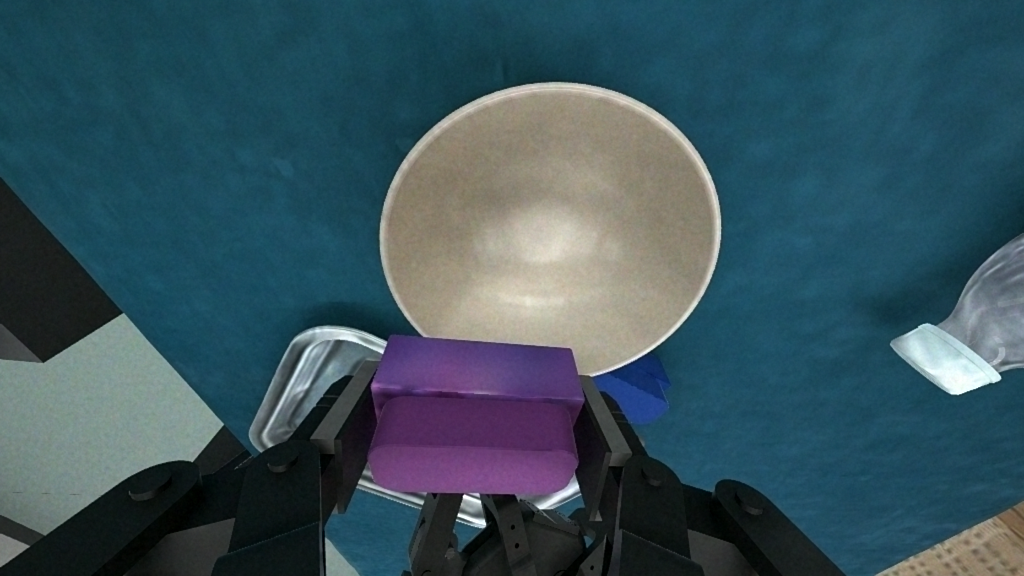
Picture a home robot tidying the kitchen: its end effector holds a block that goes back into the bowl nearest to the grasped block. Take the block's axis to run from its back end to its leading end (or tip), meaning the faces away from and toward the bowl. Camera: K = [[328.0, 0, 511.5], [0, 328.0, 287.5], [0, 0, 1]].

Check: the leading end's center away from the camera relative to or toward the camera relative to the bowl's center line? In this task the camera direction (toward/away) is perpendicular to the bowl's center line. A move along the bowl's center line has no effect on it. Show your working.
Leading end at (480, 369), bowl at (544, 275)
Gap along the axis ≈ 20.8 mm
Pushed straight in, it lands at (486, 330)
Its miss has a component of 58.4 px away from the camera
Scale that way ≈ 2.03 px/mm
Offset = 58.4 / 2.03 = 28.8 mm
Answer: away
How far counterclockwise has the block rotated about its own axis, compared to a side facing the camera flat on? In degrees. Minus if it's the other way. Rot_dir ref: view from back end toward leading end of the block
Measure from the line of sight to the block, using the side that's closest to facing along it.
-1
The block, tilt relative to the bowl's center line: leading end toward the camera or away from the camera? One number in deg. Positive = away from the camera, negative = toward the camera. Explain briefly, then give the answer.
If it were straight, the block would be seen about 49° from end-on
It's seen about 50° from end-on
Its back end leans 50 - 49 = 1° away from the camera, so its leading end points toward the camera
Answer: -1
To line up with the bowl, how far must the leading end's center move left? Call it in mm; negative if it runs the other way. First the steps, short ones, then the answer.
Leading end at (480, 369), bowl at (544, 275)
Gap along the axis ≈ 20.8 mm
Pushed straight in, it lands at (486, 330)
Its miss has a component of 54.5 px left
Scale that way ≈ 2.56 px/mm
Offset = 54.5 / 2.56 = 21.3 mm
Answer: -21.3
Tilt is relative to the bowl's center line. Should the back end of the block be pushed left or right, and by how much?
Left, 4°
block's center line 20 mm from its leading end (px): (476, 419)
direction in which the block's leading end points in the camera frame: [-0.02, -0.59, 0.81]
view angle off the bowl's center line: 33 deg
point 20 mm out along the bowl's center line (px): (546, 310)
